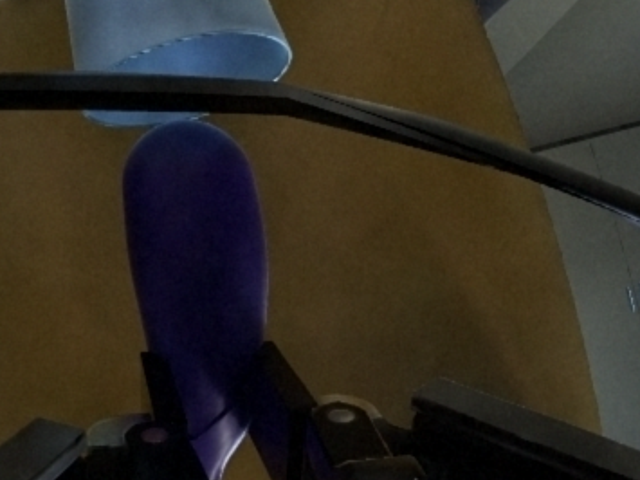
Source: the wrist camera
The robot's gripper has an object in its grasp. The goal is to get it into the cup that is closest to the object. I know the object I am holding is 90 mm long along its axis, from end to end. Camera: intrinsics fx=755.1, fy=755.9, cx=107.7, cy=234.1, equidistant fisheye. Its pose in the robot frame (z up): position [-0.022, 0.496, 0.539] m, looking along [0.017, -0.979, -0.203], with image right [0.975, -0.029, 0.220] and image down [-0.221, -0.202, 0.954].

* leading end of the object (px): x=178, y=120
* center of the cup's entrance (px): x=187, y=84
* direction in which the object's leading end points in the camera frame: [-0.12, -0.99, 0.03]
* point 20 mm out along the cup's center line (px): x=210, y=168
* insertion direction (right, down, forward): [-0.22, -0.95, 0.20]
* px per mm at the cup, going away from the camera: 1.6
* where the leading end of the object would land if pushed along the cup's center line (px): x=172, y=100
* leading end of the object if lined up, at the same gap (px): x=192, y=105

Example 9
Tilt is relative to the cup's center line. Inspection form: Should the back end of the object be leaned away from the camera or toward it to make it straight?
The back end should be leaned 9° toward the camera.

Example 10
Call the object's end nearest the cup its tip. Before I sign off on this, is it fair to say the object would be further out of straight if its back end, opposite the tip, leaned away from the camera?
Yes

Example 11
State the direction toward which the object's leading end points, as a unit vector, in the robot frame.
[0.10, 0.18, -0.98]

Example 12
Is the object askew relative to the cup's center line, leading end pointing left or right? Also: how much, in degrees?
right, 7 degrees

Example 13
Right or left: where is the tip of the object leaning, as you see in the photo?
right

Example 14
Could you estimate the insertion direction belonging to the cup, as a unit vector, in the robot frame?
[0.00, 0.00, -1.00]

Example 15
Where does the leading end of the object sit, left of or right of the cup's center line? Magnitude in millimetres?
left, 4.1 mm

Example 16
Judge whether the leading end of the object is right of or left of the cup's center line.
left

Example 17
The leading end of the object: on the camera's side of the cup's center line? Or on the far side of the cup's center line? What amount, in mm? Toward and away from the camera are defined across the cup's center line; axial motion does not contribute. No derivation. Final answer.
far side, 7.6 mm

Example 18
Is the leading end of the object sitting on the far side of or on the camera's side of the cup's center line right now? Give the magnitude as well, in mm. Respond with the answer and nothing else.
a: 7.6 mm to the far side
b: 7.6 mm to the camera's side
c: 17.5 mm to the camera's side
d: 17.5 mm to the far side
a

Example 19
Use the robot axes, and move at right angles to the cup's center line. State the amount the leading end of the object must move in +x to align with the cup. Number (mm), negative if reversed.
2.9
